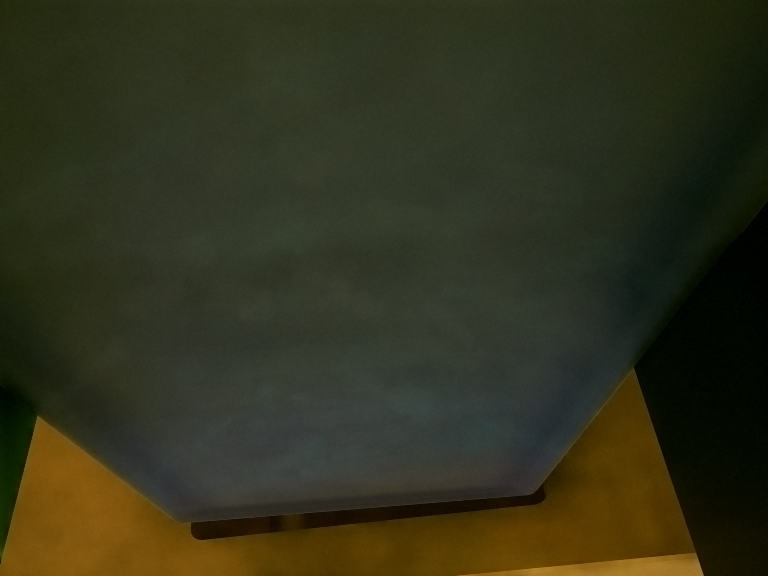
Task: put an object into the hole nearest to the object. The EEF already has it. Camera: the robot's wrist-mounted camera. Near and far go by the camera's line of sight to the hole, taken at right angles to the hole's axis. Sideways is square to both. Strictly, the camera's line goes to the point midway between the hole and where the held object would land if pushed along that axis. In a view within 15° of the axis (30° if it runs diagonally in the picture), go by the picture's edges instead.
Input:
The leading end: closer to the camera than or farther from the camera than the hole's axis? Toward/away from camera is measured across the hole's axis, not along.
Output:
Closer
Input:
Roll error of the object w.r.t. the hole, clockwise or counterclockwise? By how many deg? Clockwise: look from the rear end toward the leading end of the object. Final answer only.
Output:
2° counterclockwise
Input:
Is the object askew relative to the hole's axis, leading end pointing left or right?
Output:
Left
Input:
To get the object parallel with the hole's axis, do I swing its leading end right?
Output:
Yes
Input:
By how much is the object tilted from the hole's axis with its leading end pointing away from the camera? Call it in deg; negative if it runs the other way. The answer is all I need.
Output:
+16
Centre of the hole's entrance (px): [362, 421]
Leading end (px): [349, 404]
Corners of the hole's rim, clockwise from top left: [210, 355], [520, 313], [549, 503], [189, 541]
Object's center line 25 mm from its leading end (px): [342, 341]
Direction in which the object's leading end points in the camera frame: [0.00, 0.42, 0.91]
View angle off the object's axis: 17°
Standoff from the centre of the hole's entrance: 8.9 mm
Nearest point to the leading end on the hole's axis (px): [349, 393]
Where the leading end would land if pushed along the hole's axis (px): [363, 432]
